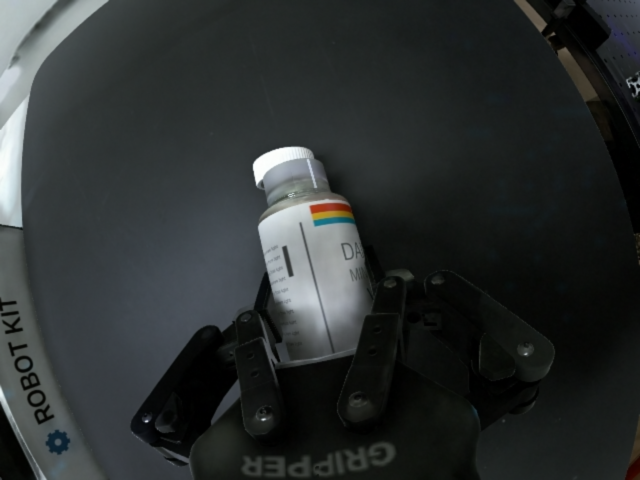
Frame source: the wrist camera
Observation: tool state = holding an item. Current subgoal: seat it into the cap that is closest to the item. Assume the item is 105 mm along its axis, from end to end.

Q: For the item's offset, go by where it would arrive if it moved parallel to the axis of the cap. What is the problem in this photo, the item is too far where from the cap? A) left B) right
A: B

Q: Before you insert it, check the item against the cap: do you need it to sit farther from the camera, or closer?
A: Farther

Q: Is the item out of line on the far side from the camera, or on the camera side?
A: On the camera side, 22.0 mm.

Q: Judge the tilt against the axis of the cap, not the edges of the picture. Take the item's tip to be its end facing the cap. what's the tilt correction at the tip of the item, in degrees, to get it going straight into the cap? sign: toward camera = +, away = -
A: +6.8°

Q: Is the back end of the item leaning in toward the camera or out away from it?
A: toward
